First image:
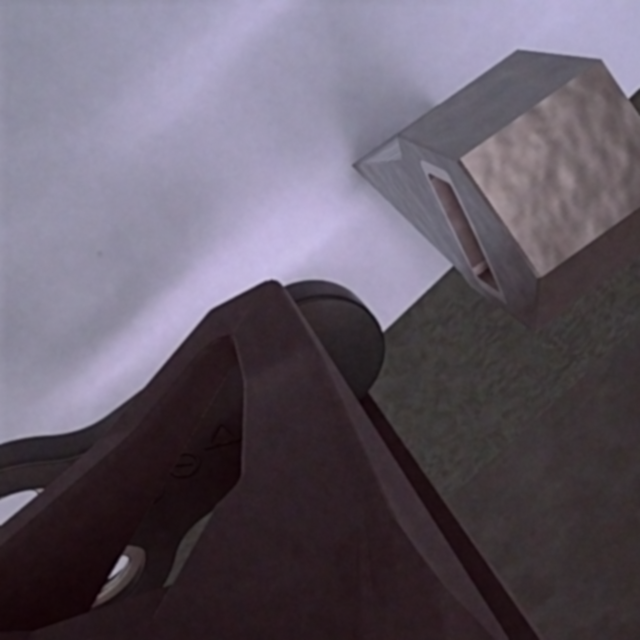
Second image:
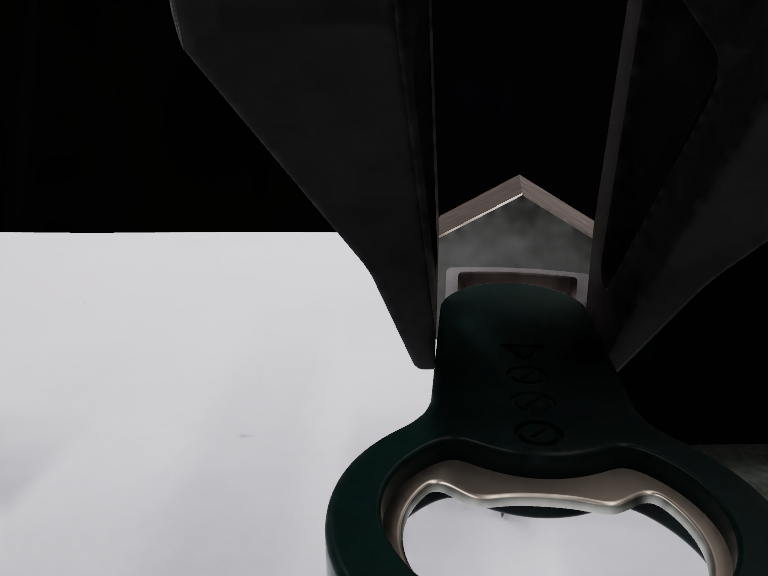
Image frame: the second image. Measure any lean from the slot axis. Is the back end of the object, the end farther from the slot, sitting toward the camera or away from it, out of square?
Away from it
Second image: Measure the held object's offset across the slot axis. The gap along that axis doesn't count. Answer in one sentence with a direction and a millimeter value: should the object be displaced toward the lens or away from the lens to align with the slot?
It should be displaced 5.4 mm away from the lens.
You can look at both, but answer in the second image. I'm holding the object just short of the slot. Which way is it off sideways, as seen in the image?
Left.
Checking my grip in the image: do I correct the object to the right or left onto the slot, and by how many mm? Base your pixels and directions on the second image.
Right, 1.6 mm
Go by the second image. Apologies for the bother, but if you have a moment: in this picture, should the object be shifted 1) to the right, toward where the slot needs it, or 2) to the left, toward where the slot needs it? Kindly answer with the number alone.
1
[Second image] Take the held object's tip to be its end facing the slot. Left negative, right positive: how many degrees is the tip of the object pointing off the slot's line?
-2°
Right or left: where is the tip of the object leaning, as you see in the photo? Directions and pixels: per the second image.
left
